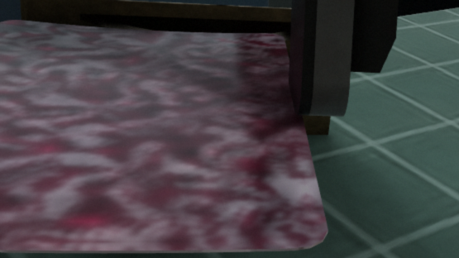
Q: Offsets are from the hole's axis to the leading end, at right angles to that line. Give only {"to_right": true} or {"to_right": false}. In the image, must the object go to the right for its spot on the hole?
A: {"to_right": true}
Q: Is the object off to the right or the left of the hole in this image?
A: The left
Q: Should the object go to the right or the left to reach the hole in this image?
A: The right
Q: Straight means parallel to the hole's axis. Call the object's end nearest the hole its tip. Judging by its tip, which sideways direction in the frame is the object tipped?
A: Right
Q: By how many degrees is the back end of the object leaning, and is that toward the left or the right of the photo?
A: 6°, toward the left.
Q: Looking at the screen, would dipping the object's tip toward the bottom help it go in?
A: Yes
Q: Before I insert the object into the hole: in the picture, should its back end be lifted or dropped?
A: Lifted
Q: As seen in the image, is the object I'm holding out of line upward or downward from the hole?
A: upward
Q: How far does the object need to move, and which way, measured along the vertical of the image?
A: 1 mm toward the bottom
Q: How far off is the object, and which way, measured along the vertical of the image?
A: 1 mm toward the top
